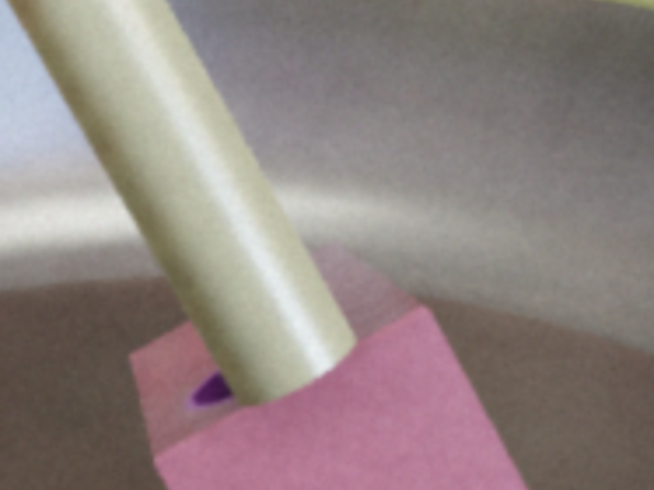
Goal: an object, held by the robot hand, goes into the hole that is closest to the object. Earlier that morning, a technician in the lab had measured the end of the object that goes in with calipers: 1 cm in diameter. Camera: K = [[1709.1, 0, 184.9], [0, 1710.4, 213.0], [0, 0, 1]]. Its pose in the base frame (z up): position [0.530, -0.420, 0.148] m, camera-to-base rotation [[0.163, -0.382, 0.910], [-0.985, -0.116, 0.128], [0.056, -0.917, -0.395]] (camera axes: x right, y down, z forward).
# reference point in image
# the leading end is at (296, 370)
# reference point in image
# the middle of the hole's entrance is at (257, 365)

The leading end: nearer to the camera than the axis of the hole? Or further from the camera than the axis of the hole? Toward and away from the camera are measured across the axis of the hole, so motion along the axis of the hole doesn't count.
nearer

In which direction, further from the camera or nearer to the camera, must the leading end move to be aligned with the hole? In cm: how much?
1.06 cm further

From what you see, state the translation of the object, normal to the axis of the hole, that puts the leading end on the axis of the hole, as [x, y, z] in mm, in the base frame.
[9.1, 4.1, -4.4]

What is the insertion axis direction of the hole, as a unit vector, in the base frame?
[-0.14, -0.56, -0.82]

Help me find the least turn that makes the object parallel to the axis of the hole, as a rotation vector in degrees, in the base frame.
[1, 0, 0]

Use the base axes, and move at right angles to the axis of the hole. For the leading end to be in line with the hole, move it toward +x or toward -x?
+x
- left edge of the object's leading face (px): (238, 403)
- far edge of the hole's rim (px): (249, 351)

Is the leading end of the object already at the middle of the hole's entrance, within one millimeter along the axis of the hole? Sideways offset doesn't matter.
yes
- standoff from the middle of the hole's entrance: 0.06 cm
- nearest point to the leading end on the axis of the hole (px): (253, 359)
